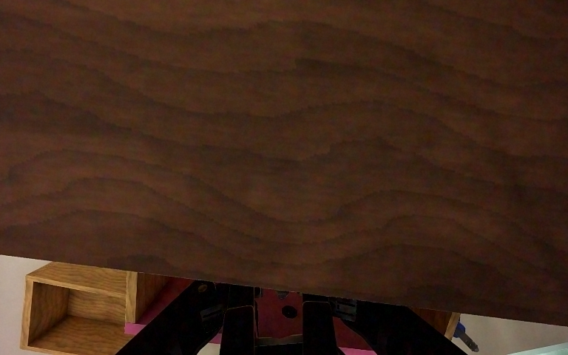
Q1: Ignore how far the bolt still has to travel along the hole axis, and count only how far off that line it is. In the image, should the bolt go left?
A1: No
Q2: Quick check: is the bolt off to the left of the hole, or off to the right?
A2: It's off to the left.
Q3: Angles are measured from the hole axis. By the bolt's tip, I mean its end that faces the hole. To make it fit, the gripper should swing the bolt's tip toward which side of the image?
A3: Left
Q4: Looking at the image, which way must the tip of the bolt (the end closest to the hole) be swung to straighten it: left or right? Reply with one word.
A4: left
